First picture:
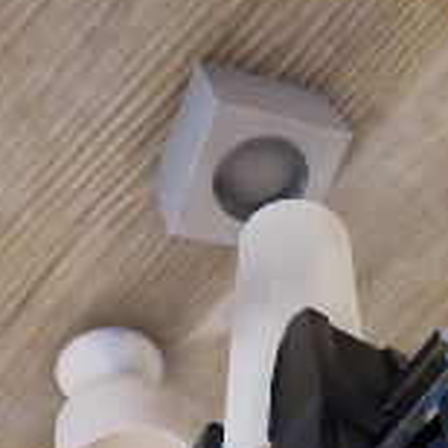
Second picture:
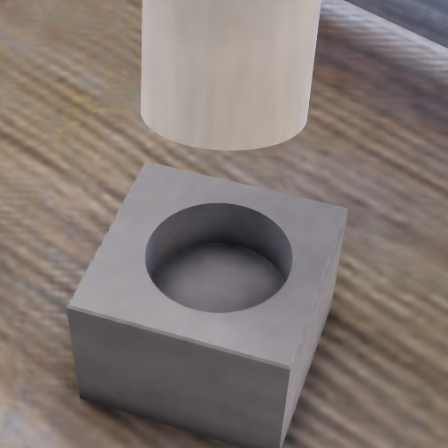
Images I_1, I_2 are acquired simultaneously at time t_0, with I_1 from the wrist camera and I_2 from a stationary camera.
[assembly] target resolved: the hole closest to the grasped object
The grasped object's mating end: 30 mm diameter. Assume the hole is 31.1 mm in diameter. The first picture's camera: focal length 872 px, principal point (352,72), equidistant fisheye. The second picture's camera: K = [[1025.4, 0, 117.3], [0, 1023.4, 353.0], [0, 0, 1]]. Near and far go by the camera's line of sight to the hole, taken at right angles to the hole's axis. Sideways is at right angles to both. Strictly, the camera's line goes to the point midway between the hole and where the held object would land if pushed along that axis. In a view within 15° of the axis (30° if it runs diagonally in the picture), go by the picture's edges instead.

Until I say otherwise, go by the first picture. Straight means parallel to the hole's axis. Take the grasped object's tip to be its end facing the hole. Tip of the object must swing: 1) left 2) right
1
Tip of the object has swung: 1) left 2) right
2
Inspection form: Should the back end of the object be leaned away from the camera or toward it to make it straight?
The back end should be leaned 9° away from the camera.
